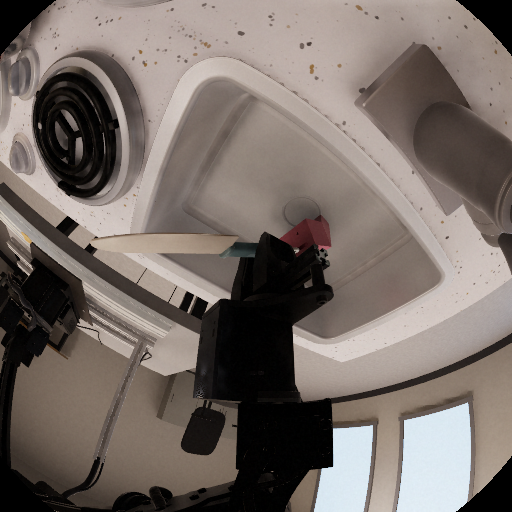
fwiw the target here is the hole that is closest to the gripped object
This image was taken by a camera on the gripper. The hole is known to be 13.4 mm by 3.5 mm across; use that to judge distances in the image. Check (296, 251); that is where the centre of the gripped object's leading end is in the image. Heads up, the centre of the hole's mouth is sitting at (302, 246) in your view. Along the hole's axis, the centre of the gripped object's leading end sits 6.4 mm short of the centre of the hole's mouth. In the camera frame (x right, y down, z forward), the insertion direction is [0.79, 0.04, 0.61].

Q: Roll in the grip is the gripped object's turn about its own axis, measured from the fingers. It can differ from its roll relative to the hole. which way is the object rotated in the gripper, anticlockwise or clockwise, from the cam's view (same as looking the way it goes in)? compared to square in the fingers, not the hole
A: clockwise
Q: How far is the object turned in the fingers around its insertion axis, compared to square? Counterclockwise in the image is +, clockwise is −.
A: -11°
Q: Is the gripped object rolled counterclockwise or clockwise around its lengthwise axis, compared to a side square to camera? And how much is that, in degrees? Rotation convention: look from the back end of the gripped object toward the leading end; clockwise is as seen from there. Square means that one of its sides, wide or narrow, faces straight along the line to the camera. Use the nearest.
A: 23° counterclockwise
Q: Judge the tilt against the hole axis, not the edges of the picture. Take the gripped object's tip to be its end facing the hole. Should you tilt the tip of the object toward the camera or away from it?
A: toward
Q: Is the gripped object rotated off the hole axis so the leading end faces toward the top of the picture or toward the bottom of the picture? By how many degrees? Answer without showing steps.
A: 1° up
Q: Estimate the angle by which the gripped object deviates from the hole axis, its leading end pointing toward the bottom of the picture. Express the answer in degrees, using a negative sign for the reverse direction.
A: -1
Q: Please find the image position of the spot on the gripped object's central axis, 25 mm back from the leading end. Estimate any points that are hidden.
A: (275, 250)
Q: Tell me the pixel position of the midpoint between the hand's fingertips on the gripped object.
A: (265, 245)
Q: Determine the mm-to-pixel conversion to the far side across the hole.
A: 0.9
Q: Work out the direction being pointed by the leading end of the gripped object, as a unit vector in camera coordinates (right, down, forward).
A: [0.78, 0.01, 0.63]
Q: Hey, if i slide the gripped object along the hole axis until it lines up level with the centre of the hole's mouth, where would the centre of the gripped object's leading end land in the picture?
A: (301, 251)
